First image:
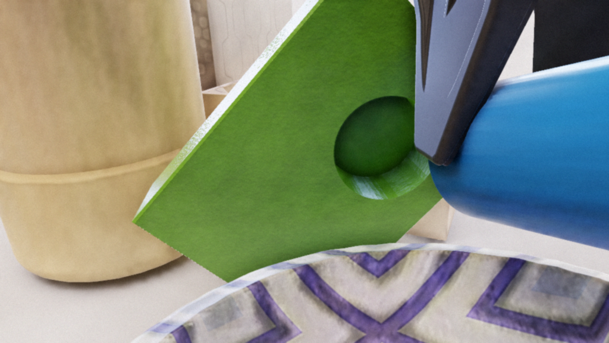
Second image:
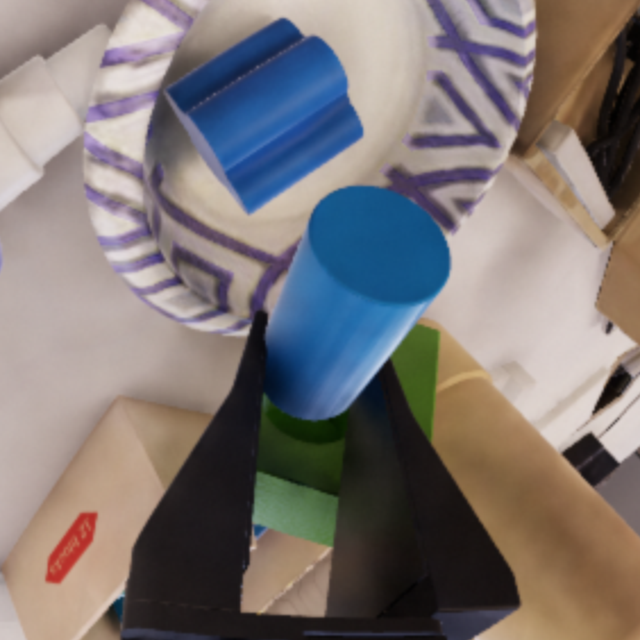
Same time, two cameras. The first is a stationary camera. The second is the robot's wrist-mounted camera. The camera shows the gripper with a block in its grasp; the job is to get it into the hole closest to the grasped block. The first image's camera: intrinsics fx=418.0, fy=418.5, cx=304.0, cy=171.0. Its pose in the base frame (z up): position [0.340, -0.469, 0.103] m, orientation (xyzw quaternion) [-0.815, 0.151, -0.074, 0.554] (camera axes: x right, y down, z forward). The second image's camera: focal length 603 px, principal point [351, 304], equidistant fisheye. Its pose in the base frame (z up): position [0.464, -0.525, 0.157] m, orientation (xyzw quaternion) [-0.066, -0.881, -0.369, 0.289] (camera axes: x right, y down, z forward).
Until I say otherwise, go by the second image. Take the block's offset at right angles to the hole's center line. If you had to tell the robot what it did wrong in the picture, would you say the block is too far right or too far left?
I'd say it's too far left.
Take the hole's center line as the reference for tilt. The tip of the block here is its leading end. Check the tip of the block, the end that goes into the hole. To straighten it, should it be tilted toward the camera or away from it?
Toward the camera
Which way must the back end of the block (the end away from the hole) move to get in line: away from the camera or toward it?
Away from the camera
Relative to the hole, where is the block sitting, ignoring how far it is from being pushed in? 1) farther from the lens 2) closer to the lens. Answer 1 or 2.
2
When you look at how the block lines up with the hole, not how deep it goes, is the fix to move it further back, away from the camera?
Yes
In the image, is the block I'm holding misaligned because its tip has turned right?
No
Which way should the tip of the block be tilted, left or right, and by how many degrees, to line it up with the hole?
Right, 6.0 degrees
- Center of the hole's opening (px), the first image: [387, 150]
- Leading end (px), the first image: [486, 152]
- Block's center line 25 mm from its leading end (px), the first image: [588, 153]
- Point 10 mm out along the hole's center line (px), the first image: [398, 162]
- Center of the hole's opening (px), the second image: [310, 405]
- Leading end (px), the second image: [308, 370]
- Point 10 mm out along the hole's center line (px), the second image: [317, 384]
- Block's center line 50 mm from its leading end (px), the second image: [368, 265]
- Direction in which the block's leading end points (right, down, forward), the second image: [-0.30, 0.52, 0.80]
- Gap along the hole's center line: 28.2 mm
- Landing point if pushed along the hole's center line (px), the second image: [287, 435]
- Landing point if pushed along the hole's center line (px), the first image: [434, 119]
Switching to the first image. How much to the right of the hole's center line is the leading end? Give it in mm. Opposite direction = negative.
13.1
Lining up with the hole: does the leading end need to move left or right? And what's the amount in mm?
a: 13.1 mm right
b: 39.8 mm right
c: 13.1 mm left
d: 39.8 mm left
c
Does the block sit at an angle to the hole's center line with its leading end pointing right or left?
Left
